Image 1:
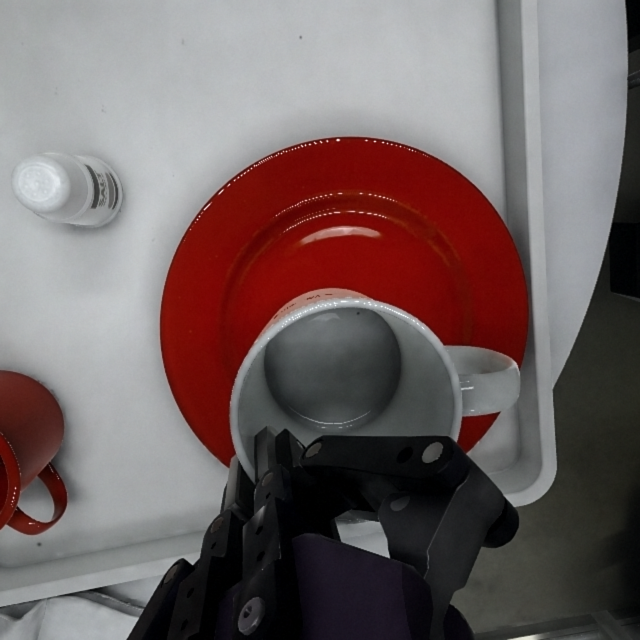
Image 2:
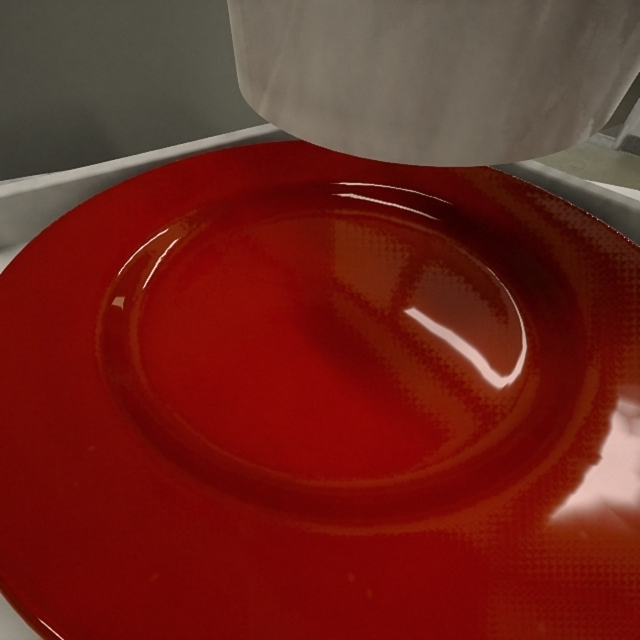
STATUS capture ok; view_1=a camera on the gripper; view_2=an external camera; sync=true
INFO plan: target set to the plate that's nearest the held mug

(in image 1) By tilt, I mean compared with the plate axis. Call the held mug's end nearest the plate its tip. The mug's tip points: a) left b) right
b

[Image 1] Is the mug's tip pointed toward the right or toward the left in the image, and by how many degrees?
Toward the right, 5°

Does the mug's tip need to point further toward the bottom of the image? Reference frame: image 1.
No

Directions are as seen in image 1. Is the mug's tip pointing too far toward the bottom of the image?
Yes

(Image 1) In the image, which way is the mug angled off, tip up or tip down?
Tip down

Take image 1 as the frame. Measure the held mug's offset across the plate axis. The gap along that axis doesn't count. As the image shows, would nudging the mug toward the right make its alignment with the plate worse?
No

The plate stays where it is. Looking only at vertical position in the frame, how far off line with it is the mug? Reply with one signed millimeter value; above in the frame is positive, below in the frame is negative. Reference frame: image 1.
-3.3 mm

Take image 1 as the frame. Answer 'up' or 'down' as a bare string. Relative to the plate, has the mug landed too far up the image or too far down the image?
down
